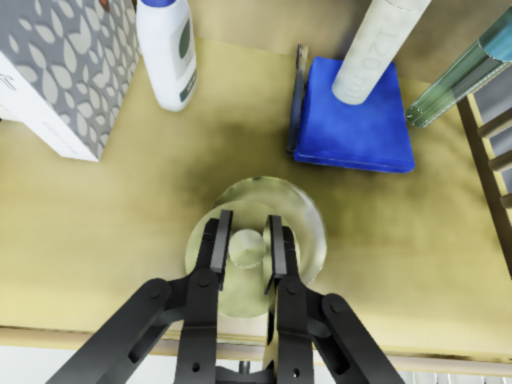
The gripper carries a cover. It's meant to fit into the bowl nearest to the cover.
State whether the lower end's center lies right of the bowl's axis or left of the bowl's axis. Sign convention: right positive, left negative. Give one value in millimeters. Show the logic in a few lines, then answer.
Lower end at (244, 254), bowl at (267, 232)
Gap along the axis ≈ 9.2 mm
Pushed straight in, it lands at (242, 256)
Its miss has a component of 24.9 px left
Scale that way ≈ 1.4 px/mm
Offset = 24.9 / 1.4 = 17.8 mm
Final answer: -17.8
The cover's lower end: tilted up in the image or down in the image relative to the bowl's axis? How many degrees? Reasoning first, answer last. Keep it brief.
Lower end at (244, 254)
20 mm back along its center line: (246, 250)
If it were straight, that would be at (247, 249)
The difference has a component of 0.4 px down in the image
At about 1.75 px/mm, that's 0.4 / 1.75 = 0.2 mm
Its rear end leans asin(0.2 / 20) = 1° that way, so its lower end points up in the image
Final answer: up, 1°
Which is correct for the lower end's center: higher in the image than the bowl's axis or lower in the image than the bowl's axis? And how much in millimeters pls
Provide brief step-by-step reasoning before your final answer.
Lower end at (244, 254), bowl at (267, 232)
Gap along the axis ≈ 9.2 mm
Pushed straight in, it lands at (242, 256)
Its miss has a component of 25.0 px down in the image
Scale that way ≈ 1.42 px/mm
Offset = 25.0 / 1.42 = 17.6 mm
Final answer: lower, 17.6 mm
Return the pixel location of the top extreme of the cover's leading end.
(245, 200)
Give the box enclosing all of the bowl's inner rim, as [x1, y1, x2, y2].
[209, 180, 322, 294]
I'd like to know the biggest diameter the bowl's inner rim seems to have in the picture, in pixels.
117 px
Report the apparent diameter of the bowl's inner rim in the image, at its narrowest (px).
110 px
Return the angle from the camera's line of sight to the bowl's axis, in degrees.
17°
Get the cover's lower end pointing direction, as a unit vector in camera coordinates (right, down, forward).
[-0.11, 0.37, 0.92]
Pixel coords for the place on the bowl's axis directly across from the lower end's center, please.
(270, 229)
